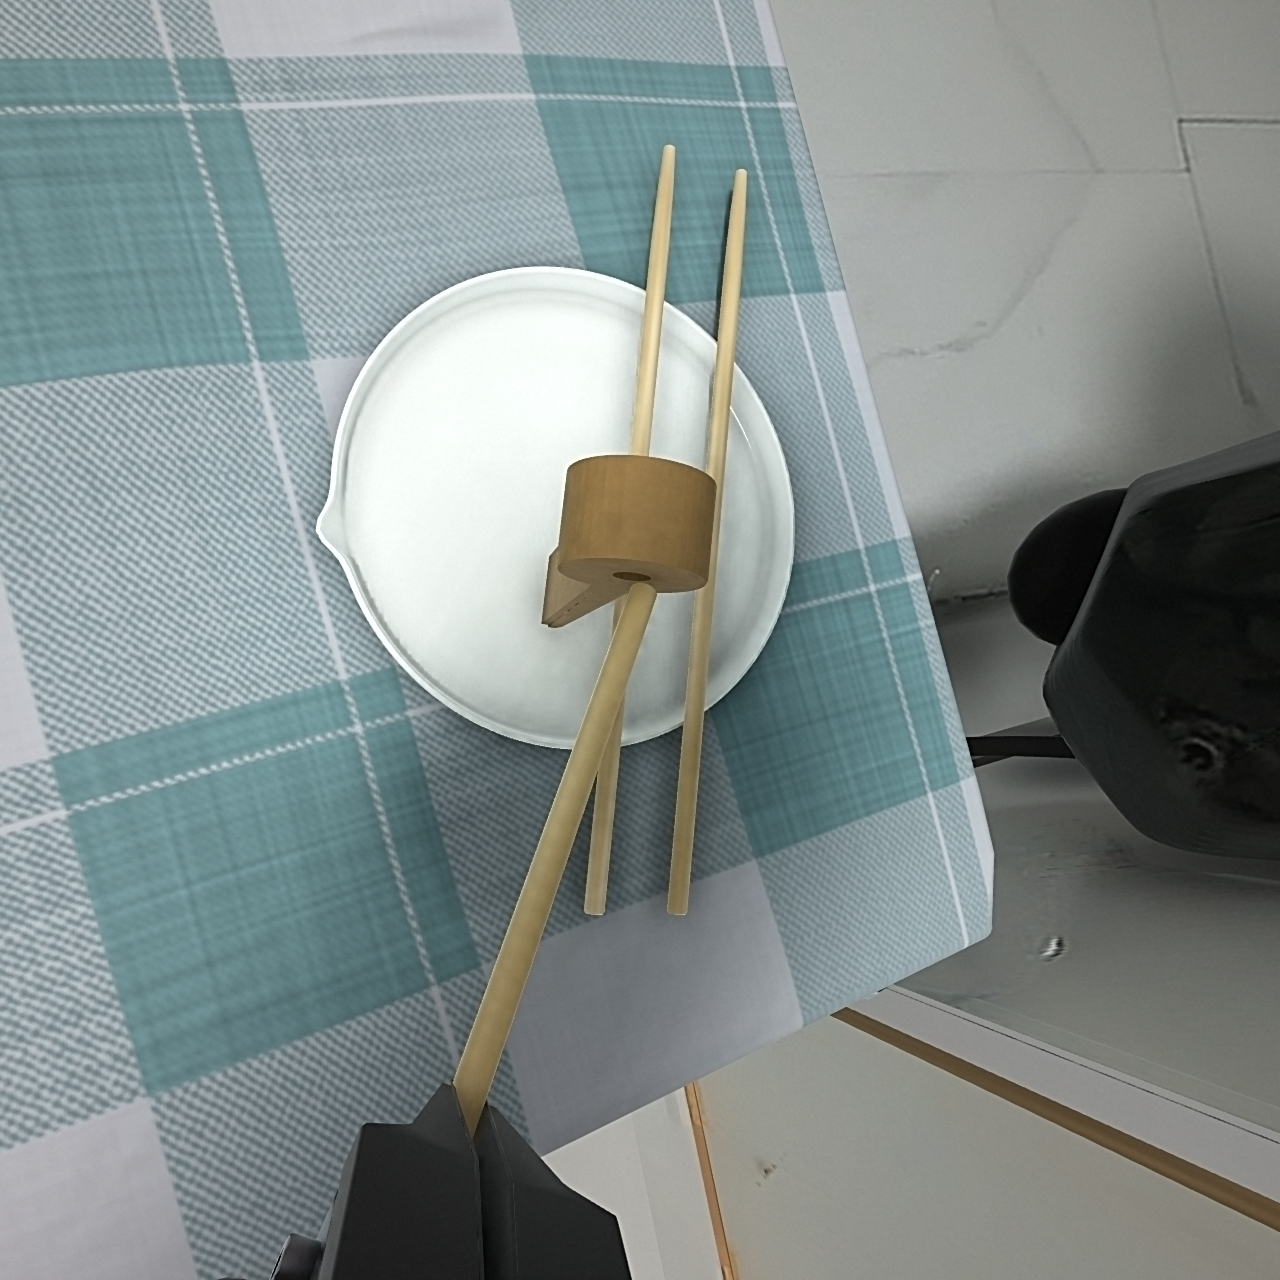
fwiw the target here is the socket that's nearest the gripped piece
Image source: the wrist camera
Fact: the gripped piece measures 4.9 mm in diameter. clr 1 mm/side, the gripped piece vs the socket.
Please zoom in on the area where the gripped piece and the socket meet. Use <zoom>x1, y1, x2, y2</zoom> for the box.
<zoom>570, 540, 740, 710</zoom>
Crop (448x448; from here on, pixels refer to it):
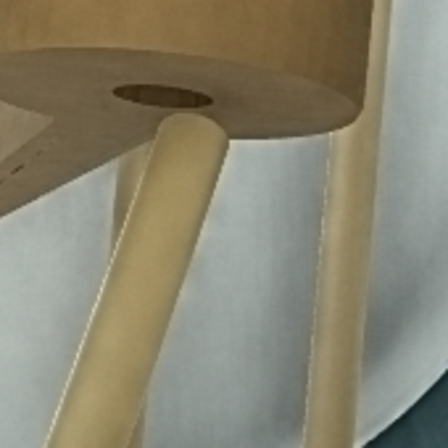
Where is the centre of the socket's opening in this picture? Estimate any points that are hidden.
(162, 96)
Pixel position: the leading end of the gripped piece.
(196, 130)
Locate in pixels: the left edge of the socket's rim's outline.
(111, 91)
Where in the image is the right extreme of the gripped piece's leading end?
(231, 139)
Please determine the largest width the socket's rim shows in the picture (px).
101
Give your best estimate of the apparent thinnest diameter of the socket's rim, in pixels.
21
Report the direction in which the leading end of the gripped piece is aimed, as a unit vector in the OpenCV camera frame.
[0.27, -0.81, 0.52]
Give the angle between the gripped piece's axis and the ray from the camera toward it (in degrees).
56
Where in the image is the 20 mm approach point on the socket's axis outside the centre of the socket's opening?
(132, 384)
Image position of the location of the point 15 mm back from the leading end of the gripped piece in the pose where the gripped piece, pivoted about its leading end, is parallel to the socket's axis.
(174, 346)
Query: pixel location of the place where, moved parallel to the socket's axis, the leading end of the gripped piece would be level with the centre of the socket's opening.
(199, 100)
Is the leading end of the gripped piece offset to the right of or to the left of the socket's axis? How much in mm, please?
2.6 mm right
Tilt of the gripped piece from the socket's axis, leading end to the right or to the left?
Right
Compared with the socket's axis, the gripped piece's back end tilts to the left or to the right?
Left
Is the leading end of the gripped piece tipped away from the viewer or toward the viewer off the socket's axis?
Away
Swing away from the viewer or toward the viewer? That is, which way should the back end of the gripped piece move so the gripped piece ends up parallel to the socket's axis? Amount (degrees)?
23° away
